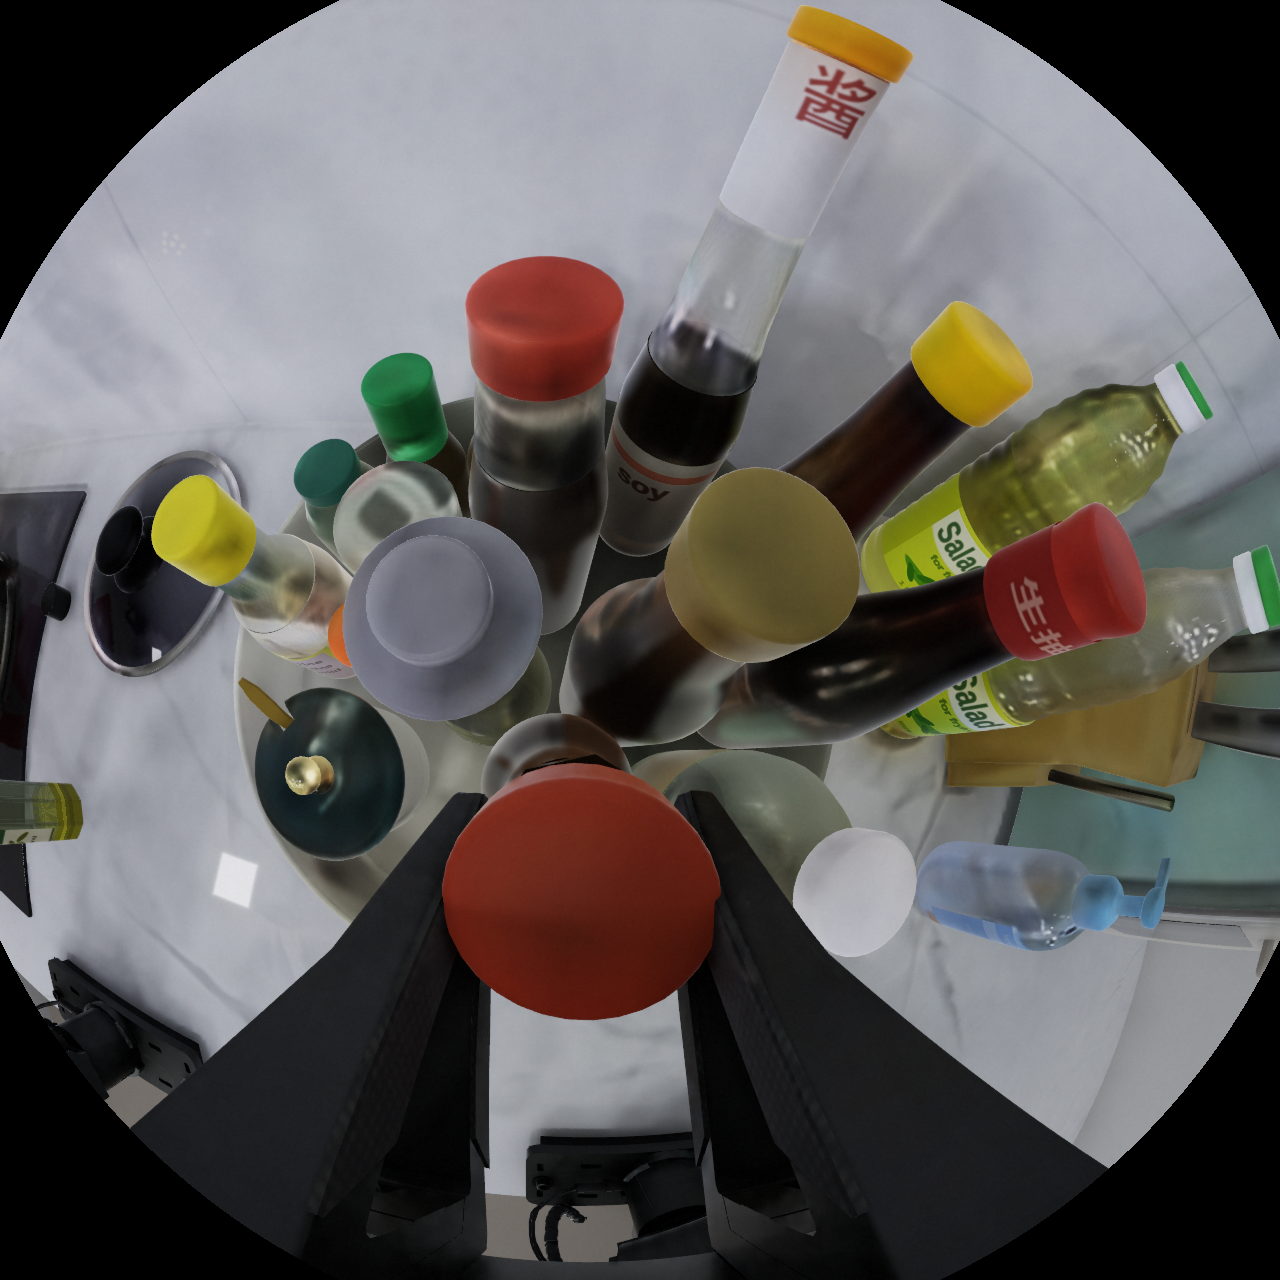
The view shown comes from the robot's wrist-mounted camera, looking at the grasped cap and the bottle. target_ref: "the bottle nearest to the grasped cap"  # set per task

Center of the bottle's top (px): (581, 845)
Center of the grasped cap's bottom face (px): (581, 871)
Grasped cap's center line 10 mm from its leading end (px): (582, 902)
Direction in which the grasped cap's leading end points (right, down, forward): [-0.13, 0.11, 0.99]
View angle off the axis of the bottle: 12°
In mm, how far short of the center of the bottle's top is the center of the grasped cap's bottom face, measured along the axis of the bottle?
Hard to tell when looking along the axis: roughly 0 to 11 mm. A side view would help.
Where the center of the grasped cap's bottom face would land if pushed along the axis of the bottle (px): (580, 868)
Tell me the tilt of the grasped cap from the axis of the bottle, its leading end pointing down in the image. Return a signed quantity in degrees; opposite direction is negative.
-7
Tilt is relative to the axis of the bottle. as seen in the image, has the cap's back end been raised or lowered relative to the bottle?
it's been lowered.
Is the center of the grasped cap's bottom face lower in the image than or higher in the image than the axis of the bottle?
Lower
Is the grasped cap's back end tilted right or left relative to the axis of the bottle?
Left
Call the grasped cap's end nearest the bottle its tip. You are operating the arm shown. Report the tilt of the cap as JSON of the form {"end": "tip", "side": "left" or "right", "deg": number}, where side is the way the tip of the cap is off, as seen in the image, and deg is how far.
{"end": "tip", "side": "right", "deg": 4}
